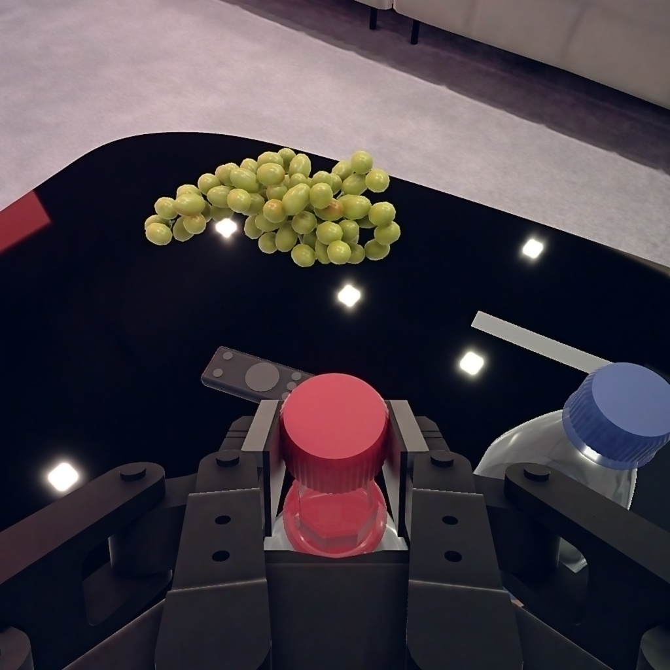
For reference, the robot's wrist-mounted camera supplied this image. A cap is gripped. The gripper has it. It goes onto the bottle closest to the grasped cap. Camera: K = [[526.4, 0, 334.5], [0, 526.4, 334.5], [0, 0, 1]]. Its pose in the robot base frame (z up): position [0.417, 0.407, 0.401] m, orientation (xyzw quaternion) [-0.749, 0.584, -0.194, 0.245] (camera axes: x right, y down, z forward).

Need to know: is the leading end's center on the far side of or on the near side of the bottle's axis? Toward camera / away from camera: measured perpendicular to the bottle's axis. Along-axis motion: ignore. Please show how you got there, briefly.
Leading end at [334, 444], bottle at [335, 494]
Gap along the axis ≈ 5.4 mm
Pushed straight on, it lands at [334, 452]
Its miss has a component of 41.6 px to the far side
Scale that way ≈ 3.32 px/mm
Offset = 41.6 / 3.32 = 12.5 mm
Answer: Far side

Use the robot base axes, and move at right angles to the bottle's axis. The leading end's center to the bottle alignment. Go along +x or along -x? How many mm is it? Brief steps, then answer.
Move right ≈ 0.3 mm, along [0.23, -0.97, 0.00]
Move to the far side ≈ -12.5 mm, along [0.97, 0.23, 0.00]
x: 0.3 × 0.23 + -12.5 × 0.97 = -12.1 mm
Answer: -x, 12.1 mm

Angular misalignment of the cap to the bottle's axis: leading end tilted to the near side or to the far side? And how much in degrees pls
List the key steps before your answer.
Leading end at [334, 444]
10 mm back along its center line: [334, 425]
If it were straight, that would be at [334, 428]
The difference has a component of 3.4 px to the far side
At about 3.33 px/mm, that's 3.4 / 3.33 = 1.0 mm
Its tail end leans asin(1.0 / 10) = 6° that way, so its leading end points to the near side
Answer: Near side, 6°

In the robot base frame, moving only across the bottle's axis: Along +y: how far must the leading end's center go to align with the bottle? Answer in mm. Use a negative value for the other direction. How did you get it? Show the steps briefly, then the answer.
Move right ≈ 0.3 mm, along [0.23, -0.97, 0.00]
Move to the far side ≈ -12.5 mm, along [0.97, 0.23, 0.00]
y: 0.3 × -0.97 + -12.5 × 0.23 = -3.2 mm
Answer: -3.2

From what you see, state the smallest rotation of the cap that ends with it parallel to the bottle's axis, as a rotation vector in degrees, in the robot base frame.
[1, -6, 0]

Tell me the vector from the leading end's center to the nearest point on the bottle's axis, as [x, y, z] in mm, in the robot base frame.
[-12.1, -3.3, 0.0]

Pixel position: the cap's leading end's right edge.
[387, 445]

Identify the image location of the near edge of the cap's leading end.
[333, 494]

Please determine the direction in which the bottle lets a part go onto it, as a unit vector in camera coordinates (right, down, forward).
[0.00, 0.59, 0.80]

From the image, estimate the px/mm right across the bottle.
3.5

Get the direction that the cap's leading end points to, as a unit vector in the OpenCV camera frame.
[0.00, 0.67, 0.74]
